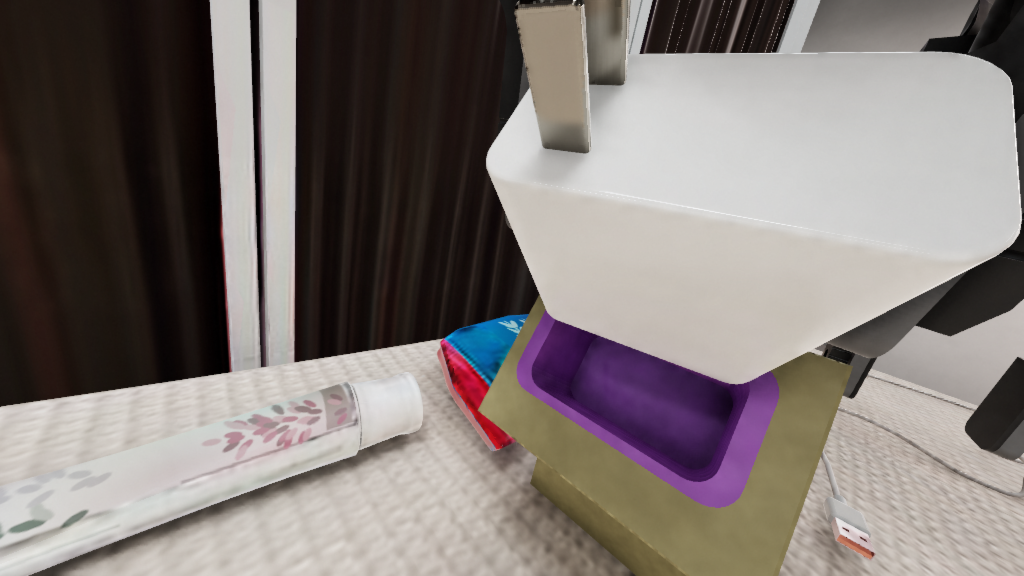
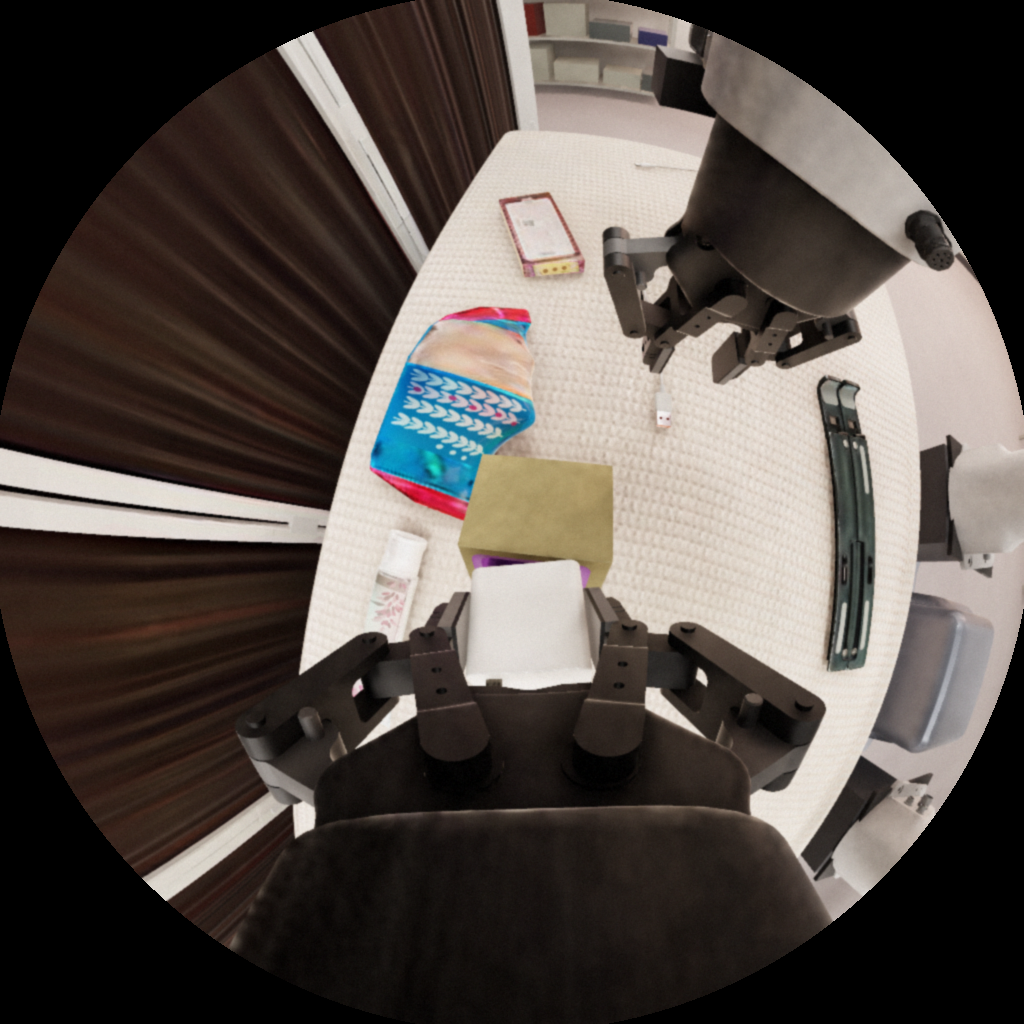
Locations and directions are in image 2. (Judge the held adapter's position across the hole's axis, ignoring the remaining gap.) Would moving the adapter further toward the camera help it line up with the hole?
No
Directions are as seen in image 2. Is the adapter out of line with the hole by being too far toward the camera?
Yes
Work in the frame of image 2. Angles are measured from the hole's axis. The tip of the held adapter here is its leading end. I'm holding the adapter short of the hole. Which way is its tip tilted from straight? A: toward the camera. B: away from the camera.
B
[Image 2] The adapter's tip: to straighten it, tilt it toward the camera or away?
Toward, by 9.0°.
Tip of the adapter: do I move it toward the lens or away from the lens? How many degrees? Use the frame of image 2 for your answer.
Toward the lens, 9.0°
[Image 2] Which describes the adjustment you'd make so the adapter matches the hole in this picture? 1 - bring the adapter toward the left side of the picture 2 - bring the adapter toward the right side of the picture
2
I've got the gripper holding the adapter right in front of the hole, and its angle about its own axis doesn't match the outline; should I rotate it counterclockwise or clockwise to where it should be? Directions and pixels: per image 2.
Rotate it 6.0° clockwise.
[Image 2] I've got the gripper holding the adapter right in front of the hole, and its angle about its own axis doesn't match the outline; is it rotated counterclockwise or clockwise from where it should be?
It's rotated 6.0° counterclockwise from where it should be.
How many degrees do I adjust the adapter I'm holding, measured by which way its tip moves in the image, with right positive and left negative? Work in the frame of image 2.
9.0°
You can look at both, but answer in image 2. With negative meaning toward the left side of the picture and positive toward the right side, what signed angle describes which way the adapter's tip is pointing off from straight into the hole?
-9.0°
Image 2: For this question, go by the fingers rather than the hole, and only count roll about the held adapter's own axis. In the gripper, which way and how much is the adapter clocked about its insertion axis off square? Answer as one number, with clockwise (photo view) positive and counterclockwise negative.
-5.5°
